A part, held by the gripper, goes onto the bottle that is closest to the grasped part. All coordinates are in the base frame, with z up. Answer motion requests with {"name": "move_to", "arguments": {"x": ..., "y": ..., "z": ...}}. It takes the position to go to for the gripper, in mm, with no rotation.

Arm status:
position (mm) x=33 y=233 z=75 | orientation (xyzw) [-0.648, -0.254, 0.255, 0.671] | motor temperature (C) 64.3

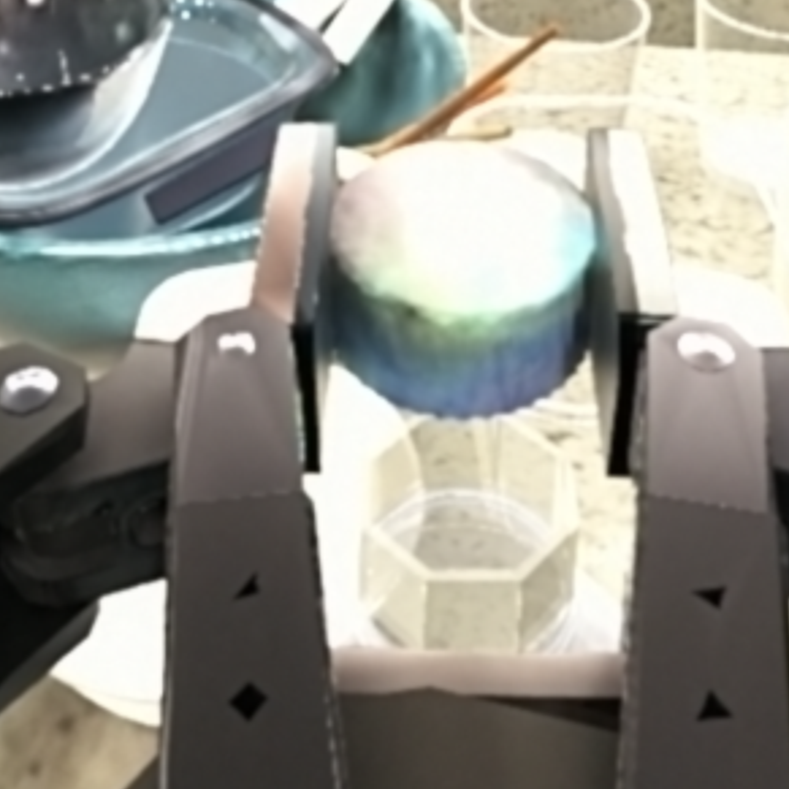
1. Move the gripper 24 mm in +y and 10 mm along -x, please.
{"name": "move_to", "arguments": {"x": 23, "y": 257, "z": 75}}
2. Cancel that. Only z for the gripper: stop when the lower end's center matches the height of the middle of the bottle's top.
{"name": "move_to", "arguments": {"x": 33, "y": 233, "z": 57}}
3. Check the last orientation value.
[-0.648, -0.254, 0.255, 0.671]
